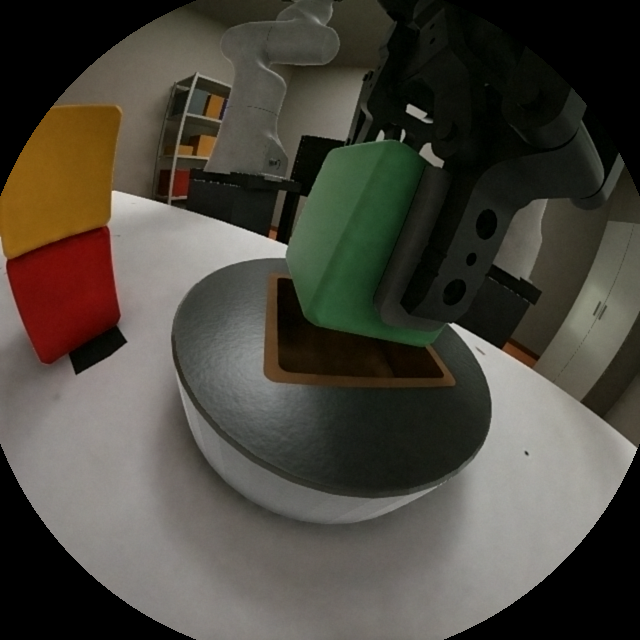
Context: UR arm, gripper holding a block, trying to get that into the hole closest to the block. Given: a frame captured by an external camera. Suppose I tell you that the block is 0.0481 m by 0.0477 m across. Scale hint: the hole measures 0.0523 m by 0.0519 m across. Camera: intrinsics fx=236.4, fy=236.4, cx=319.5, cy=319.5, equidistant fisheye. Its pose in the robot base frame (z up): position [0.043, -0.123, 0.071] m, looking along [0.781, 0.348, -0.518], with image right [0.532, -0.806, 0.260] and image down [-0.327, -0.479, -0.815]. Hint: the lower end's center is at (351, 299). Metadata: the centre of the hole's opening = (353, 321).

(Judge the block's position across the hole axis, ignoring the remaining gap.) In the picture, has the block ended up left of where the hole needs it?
Yes
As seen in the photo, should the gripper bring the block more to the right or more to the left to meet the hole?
It should bring it more to the right.
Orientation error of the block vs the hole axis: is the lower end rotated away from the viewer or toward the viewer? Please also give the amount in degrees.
4° toward
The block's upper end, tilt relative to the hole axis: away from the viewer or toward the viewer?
Away
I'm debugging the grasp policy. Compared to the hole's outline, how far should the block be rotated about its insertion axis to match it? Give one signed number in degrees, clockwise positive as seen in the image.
5°
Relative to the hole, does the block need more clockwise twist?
Yes.
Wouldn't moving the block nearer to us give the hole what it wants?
Yes
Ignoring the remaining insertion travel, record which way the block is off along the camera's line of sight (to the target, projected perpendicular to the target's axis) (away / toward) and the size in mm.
Away, 8.1 mm
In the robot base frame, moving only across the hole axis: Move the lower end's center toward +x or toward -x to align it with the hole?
-x
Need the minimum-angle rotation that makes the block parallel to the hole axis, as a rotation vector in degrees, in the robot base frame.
[-6, -6, 0]
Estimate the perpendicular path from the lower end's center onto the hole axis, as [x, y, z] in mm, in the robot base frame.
[-6.8, -5.5, 0.0]
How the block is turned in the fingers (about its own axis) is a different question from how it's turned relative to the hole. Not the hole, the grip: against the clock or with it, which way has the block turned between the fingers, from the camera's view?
against
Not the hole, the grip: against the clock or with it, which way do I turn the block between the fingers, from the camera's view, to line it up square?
with
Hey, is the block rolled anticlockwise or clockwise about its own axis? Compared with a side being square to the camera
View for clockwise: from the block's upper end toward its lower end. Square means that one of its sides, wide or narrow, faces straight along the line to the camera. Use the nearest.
Anticlockwise
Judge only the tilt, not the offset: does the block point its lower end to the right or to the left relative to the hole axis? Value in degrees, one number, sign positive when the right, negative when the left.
-7
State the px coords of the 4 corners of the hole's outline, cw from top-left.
(277, 276), (388, 297), (446, 378), (278, 371)
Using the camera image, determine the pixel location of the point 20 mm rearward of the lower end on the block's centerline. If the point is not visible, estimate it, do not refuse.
(377, 251)
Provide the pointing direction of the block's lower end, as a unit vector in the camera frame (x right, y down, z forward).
[-0.40, 0.79, 0.47]
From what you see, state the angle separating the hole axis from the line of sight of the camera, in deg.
61
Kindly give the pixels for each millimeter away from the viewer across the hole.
1.4
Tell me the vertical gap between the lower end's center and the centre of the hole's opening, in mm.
3.7
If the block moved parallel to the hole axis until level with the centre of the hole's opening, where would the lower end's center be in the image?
(348, 308)
